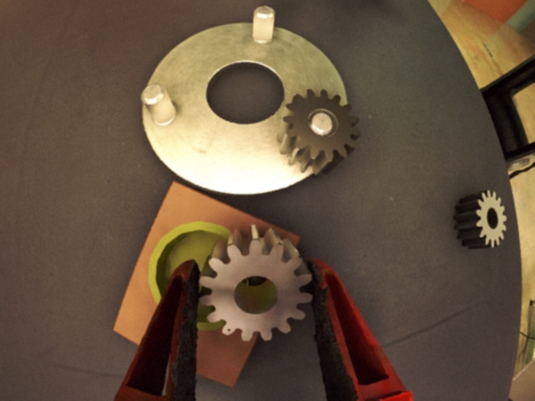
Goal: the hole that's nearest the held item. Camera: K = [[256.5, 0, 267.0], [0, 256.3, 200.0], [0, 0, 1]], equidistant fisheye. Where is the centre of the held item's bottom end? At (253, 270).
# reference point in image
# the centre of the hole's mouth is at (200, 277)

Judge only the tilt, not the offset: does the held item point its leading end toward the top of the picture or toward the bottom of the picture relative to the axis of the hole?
Up
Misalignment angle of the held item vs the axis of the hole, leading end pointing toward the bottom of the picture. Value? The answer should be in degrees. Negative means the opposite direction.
-16
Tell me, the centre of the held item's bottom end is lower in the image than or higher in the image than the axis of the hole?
Higher
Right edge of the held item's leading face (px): (300, 269)
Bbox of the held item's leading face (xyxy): [206, 224, 299, 310]
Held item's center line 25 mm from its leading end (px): (256, 295)
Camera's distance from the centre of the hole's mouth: 12.5 cm
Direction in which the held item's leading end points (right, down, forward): [-0.09, -0.10, 0.99]
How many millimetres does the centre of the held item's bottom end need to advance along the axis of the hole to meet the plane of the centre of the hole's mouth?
Unclear from nearly end-on: probably 0 to 12 mm. A side view would help.
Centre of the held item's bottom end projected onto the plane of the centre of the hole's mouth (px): (253, 269)
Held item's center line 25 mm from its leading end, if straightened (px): (255, 276)
